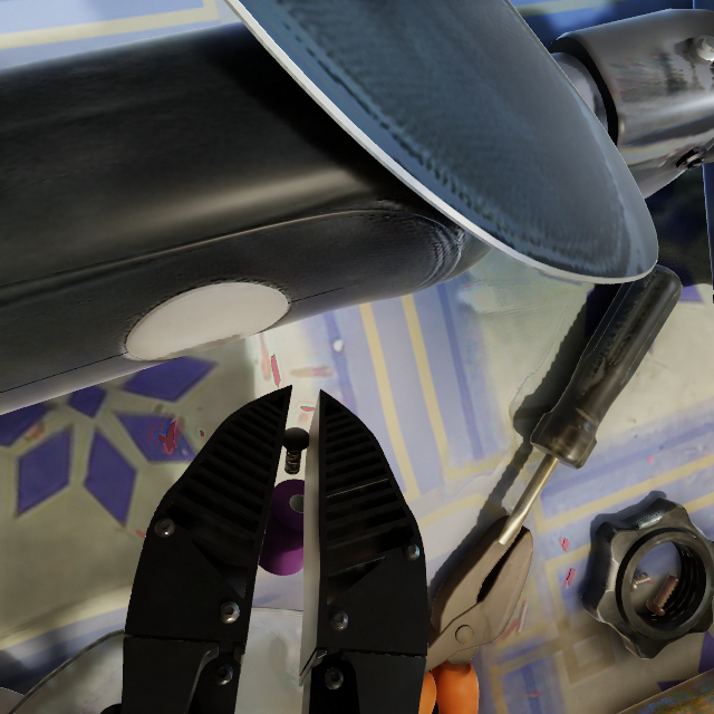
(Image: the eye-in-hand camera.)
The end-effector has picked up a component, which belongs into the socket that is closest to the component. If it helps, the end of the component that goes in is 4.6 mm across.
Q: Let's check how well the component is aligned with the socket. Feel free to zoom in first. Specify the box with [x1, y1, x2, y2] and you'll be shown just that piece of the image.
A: [240, 400, 380, 540]
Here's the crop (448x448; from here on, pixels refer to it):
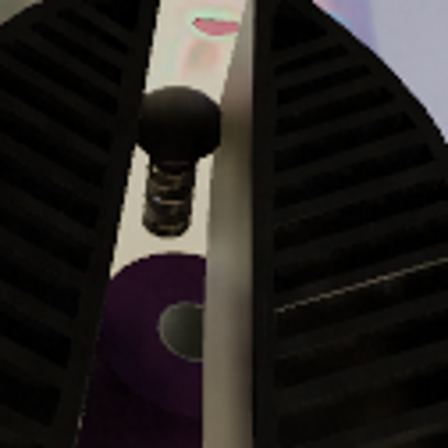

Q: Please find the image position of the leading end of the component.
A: (164, 235)

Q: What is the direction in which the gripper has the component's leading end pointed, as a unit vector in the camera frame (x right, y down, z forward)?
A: [-0.14, 0.81, 0.57]

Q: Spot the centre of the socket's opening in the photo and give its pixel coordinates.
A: (192, 331)

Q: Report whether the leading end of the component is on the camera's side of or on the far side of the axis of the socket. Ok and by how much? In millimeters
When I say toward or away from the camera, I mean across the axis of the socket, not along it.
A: far side, 1.8 mm

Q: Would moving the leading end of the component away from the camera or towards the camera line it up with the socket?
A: towards

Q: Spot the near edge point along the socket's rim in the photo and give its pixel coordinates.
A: (183, 355)

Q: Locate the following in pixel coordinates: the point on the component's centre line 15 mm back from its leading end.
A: (178, 116)

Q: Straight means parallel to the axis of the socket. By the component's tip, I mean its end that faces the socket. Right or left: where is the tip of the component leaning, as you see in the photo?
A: right

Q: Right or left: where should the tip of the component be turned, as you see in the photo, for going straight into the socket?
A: left

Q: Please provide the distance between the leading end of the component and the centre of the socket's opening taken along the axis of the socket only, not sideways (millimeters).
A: 8.4 mm

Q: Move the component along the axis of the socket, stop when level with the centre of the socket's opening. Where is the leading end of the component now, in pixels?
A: (141, 292)
